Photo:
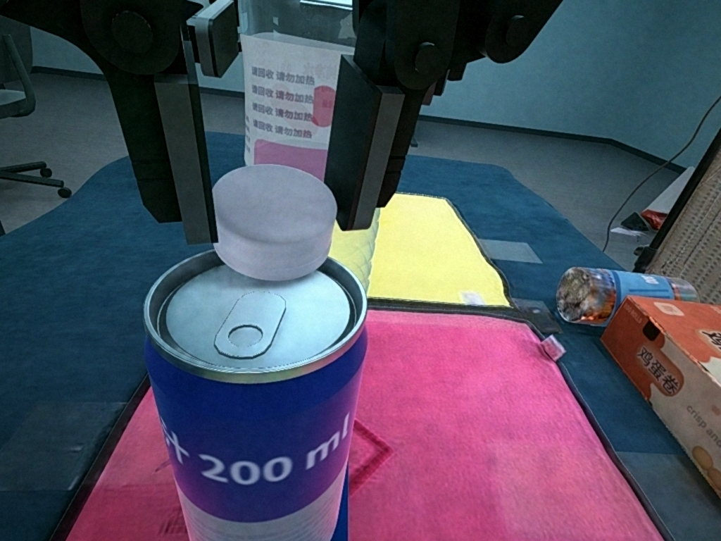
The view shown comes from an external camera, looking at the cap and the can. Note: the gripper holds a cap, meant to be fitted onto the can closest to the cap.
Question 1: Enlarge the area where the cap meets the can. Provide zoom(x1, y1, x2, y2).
zoom(70, 130, 370, 430)
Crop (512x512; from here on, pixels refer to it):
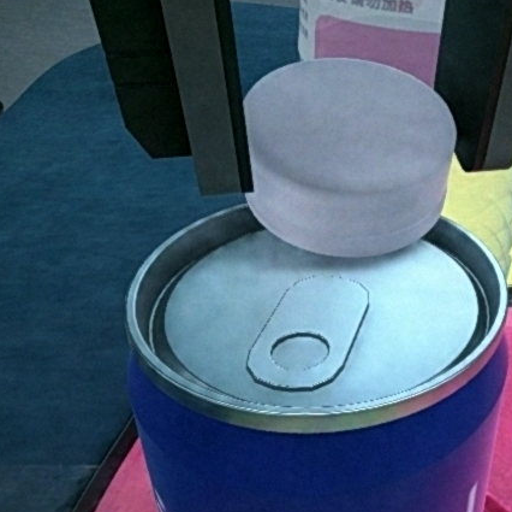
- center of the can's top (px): (330, 292)
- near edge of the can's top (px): (328, 405)
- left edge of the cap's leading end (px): (245, 181)
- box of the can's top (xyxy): [162, 216, 480, 404]
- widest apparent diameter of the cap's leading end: 200 px
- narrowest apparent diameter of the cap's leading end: 130 px
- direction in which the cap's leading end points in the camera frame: [-0.21, 0.69, 0.70]
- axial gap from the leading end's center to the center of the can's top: 5.7 mm
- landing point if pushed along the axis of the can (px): (348, 214)
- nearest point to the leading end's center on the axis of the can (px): (329, 259)
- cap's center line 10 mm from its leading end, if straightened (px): (348, 129)
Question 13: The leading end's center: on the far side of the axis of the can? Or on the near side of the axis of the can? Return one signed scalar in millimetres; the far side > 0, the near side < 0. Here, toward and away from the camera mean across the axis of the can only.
22.0
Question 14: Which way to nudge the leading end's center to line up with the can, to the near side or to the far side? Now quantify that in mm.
22.0 mm to the near side
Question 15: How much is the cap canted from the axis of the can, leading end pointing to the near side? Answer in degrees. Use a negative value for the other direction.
-14
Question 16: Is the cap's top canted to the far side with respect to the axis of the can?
no
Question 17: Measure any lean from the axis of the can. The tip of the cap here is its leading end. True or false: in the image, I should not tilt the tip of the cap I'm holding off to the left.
True
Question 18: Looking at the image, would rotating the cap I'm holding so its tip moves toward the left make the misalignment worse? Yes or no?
Yes
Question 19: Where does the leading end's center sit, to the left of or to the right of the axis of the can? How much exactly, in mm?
2.9 mm right
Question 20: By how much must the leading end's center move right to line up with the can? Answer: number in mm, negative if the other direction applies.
-2.9
